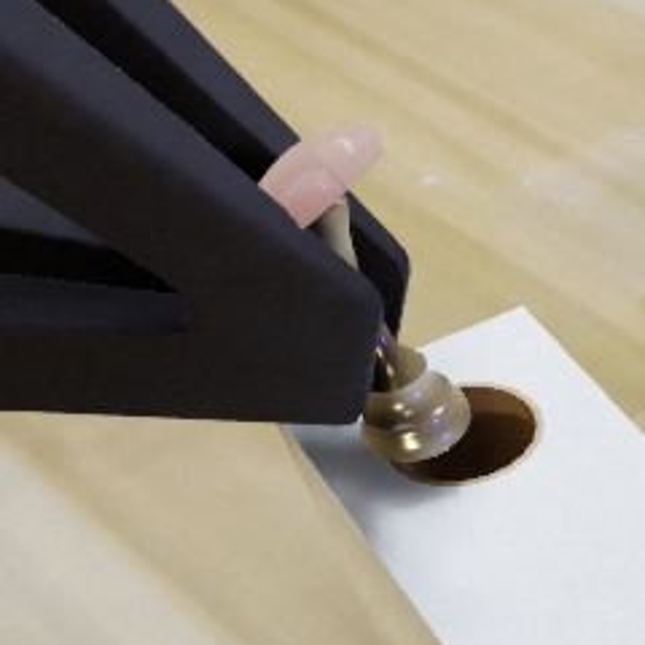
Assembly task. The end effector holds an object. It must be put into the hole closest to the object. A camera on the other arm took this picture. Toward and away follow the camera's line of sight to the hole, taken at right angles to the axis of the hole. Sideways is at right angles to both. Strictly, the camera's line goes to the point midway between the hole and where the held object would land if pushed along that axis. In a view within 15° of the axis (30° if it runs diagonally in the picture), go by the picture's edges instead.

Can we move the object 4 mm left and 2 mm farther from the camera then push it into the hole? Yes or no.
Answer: No. That move goes the wrong way. Tilt the object's top 5° right and 3° closer to the camera, pivoting on its lower end. Shift the object 4 mm right and 2 mm farther from the camera. Then slide it straight in.
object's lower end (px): (420, 429)
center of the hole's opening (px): (464, 432)
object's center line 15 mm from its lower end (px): (353, 286)
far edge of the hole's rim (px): (448, 389)
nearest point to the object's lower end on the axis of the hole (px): (455, 406)
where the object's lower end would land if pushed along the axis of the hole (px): (429, 455)
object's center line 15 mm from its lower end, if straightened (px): (367, 287)
